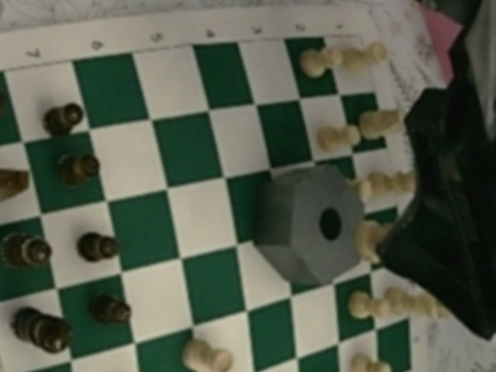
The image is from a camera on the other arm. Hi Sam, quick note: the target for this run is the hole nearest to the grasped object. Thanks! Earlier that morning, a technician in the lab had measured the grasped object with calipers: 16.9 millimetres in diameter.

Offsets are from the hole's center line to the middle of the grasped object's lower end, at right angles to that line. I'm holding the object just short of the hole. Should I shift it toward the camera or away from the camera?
I should shift it away from the camera.

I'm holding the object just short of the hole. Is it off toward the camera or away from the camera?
It's off toward the camera.

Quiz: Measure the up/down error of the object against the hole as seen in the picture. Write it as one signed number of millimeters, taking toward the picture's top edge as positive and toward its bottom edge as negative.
-7.1 mm

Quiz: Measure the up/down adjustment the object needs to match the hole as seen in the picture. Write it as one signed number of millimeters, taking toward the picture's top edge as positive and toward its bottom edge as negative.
+7.1 mm
